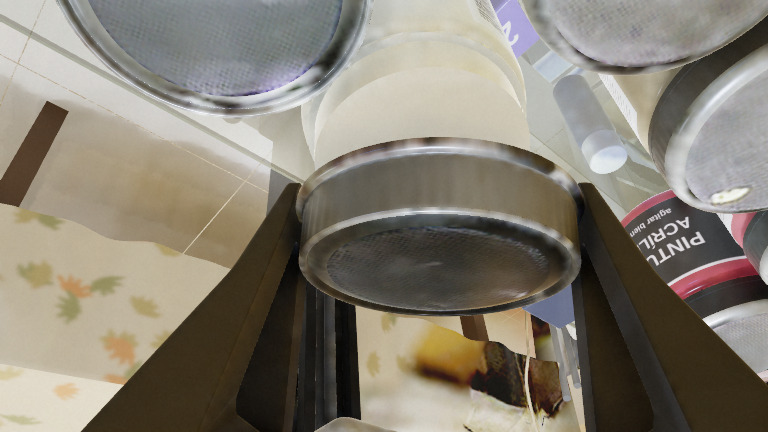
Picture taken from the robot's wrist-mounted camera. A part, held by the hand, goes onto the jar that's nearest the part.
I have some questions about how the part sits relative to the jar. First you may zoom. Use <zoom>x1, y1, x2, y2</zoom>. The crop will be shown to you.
<zoom>240, 0, 640, 400</zoom>
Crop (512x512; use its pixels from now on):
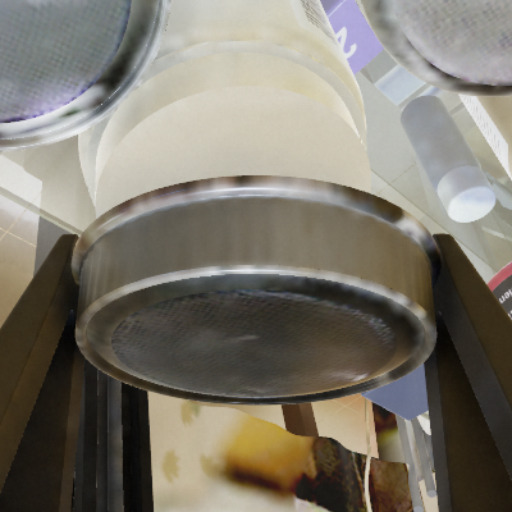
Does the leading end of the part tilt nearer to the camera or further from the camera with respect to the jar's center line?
nearer
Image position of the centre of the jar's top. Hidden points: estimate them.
(233, 207)
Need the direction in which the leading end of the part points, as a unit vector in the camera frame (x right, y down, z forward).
[0.04, -0.89, 0.46]
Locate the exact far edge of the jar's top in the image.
(251, 297)
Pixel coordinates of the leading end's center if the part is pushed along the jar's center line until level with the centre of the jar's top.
(236, 204)
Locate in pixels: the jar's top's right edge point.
(372, 179)
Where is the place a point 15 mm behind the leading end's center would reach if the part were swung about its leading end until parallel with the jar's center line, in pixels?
(263, 338)
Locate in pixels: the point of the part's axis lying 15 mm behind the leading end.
(251, 350)
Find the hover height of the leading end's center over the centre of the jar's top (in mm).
23 mm
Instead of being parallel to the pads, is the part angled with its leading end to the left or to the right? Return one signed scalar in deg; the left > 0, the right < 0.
0
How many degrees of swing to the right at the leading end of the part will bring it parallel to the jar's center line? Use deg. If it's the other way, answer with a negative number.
-10
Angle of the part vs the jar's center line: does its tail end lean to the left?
yes
